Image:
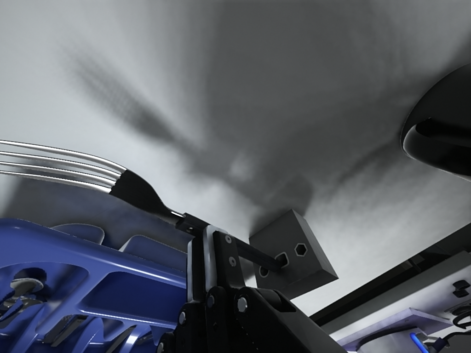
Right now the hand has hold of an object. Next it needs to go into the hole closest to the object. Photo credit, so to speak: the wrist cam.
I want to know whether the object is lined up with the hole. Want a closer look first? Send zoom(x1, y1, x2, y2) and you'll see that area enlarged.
zoom(220, 220, 320, 320)
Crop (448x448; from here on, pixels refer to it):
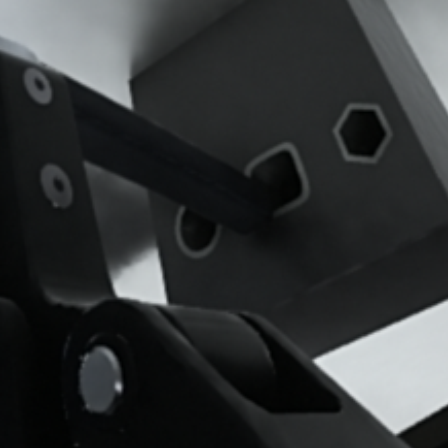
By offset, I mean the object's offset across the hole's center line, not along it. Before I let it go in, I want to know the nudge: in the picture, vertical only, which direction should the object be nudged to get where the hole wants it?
Up
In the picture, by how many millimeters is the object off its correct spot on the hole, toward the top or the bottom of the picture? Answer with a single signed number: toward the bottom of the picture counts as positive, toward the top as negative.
+7.4 mm
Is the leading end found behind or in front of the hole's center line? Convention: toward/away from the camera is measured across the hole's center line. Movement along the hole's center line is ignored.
Behind
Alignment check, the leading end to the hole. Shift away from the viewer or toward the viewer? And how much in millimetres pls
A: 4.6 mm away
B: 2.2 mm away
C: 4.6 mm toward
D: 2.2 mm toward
D
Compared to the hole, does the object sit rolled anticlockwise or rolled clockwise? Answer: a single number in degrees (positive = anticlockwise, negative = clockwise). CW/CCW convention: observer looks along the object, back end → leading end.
-1
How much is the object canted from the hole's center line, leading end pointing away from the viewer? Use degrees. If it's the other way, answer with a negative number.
1
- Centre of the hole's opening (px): [275, 180]
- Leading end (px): [253, 209]
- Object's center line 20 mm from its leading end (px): [196, 182]
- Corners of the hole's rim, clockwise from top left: [247, 168], [289, 144], [306, 193], [262, 218]
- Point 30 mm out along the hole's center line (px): [188, 134]
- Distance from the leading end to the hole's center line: 7.7 mm
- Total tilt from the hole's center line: 1°
